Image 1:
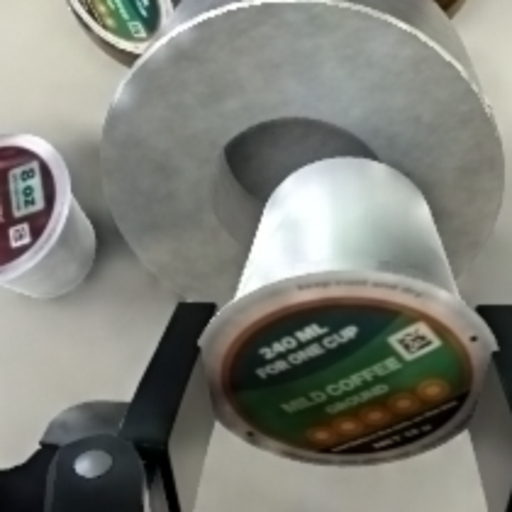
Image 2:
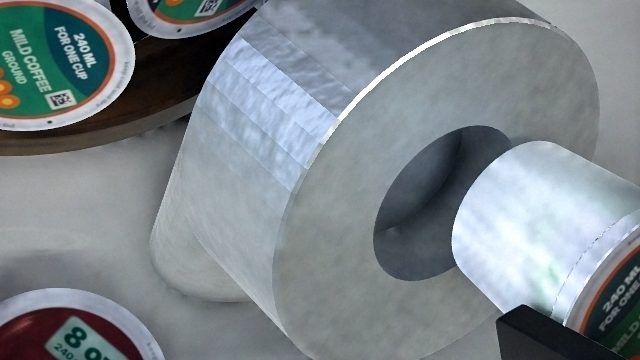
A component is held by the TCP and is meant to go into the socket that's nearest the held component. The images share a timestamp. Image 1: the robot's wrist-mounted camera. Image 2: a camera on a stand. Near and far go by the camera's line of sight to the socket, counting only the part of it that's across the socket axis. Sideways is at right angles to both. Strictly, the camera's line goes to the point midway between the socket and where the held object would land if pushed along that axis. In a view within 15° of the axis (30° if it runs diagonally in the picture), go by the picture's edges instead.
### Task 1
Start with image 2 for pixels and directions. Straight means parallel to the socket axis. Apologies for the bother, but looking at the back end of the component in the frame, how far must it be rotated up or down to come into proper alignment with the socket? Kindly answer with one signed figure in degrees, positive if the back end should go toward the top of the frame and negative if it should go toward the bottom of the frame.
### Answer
-2°
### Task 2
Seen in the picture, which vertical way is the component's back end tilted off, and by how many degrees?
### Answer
Up, 2°
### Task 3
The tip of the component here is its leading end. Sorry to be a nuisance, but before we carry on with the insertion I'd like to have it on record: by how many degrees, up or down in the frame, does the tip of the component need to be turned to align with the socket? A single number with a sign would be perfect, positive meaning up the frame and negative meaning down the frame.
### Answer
+2°
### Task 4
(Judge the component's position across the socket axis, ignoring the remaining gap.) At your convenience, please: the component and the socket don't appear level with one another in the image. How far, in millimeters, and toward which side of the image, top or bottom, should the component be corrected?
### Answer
Toward the bottom, 8.5 mm
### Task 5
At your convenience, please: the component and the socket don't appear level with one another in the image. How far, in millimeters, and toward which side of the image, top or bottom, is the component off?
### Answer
Toward the top, 8.5 mm
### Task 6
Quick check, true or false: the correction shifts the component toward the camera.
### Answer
True
